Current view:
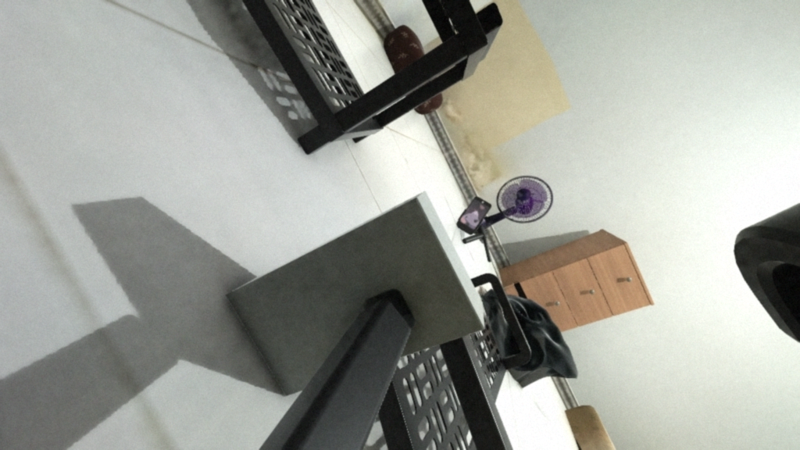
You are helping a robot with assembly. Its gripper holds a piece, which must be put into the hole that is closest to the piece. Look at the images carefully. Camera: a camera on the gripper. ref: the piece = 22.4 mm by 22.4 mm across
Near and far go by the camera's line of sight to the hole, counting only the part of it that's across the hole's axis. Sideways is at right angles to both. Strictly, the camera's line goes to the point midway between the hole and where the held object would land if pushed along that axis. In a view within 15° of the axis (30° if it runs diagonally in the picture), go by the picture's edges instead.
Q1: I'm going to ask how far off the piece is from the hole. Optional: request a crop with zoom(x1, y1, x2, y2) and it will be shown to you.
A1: zoom(290, 220, 510, 440)
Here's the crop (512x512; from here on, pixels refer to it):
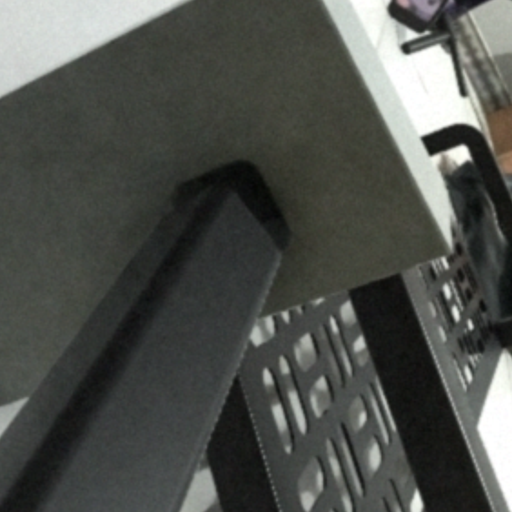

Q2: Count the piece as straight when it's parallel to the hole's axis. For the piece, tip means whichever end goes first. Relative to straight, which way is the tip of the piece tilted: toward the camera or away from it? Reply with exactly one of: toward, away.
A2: toward

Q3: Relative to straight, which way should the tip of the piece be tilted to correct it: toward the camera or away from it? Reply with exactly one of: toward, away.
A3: away

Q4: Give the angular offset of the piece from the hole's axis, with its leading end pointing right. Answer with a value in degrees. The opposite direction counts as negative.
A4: 1

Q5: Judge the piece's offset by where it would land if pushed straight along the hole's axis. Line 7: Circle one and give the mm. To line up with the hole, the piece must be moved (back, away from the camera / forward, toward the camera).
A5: Back, away from the camera, 2.0 mm

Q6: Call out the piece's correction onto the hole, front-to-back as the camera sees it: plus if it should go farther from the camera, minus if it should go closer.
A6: +2.0 mm

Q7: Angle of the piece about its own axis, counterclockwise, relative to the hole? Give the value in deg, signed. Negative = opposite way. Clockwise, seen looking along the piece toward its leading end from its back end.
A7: 11

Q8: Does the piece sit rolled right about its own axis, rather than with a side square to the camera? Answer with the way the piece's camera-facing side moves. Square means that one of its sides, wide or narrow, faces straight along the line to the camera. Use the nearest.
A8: Yes
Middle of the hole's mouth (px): (230, 217)
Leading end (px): (218, 240)
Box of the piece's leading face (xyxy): [151, 175, 289, 301]
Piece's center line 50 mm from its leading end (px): (113, 428)
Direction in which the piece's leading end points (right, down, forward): [0.27, -0.26, 0.93]
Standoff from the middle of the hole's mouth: 13.2 mm
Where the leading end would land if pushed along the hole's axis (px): (233, 210)
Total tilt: 4 deg
